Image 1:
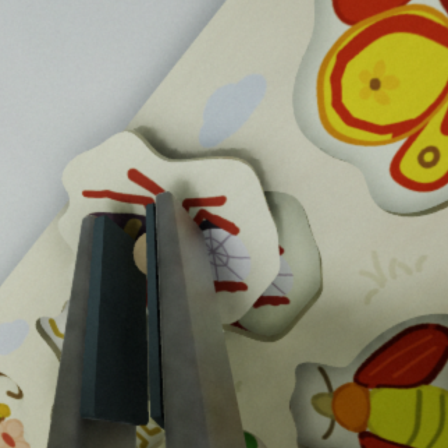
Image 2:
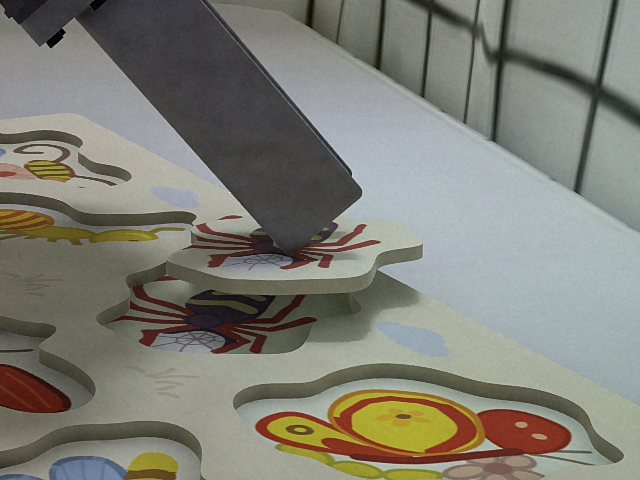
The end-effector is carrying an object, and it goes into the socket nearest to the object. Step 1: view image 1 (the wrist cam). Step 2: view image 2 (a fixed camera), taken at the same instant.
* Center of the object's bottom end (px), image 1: (156, 236)
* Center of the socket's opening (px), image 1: (204, 264)
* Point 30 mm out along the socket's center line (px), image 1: (193, 316)
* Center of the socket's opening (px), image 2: (226, 302)
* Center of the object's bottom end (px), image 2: (289, 255)
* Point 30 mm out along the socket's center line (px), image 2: (230, 179)
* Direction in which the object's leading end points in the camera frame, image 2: [0.00, 0.97, 0.26]
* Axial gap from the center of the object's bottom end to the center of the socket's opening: 8.9 mm
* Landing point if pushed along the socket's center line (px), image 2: (287, 290)
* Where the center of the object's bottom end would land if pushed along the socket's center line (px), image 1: (162, 227)

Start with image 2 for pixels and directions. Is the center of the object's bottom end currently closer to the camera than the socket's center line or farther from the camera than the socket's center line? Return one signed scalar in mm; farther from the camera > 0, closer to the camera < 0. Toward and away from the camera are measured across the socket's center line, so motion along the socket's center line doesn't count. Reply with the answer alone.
+9.5

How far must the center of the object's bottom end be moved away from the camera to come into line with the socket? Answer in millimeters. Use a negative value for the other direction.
-9.5

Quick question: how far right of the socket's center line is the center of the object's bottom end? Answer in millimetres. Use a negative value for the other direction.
+14.5

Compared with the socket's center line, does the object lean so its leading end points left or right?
Right

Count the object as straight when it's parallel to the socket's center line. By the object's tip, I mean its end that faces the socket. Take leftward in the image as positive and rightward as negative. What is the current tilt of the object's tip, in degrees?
-3°

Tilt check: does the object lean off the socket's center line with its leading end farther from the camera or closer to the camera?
Closer
